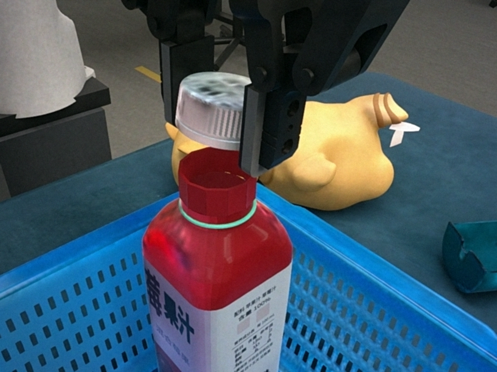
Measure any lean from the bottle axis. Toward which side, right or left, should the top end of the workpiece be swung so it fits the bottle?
left

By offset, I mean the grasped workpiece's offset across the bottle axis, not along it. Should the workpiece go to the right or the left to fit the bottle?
It should go to the left.

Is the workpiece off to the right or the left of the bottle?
It's off to the right.

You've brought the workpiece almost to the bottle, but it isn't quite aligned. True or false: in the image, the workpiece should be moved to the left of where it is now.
True

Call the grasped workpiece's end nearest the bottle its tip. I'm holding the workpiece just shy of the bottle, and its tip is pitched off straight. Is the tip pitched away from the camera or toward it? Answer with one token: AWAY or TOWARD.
TOWARD

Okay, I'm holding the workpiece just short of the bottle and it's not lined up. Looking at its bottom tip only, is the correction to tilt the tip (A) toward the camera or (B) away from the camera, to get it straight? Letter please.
B

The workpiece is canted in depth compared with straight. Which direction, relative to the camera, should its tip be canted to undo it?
Away from the camera

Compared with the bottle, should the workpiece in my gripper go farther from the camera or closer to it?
It should go closer to the camera.

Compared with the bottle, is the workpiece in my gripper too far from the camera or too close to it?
It's too far from the camera.
